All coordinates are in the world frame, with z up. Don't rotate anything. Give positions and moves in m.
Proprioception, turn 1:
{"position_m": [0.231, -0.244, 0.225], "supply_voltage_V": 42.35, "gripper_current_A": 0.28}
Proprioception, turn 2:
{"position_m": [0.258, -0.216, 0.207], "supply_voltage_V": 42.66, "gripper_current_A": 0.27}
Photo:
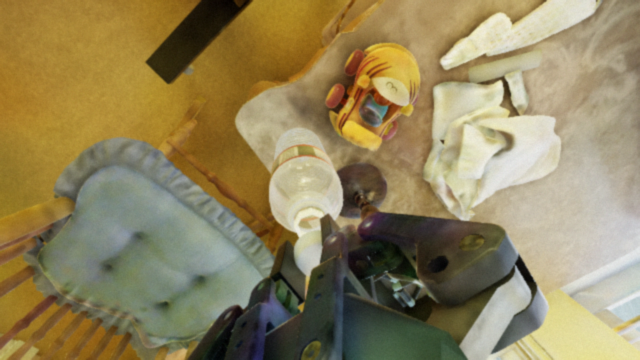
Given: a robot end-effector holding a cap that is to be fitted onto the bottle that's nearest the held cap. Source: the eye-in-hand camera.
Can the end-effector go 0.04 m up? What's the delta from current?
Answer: [0.000, 0.000, 0.040]
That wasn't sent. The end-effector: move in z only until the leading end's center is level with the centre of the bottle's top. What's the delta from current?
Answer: [0.000, 0.000, -0.019]
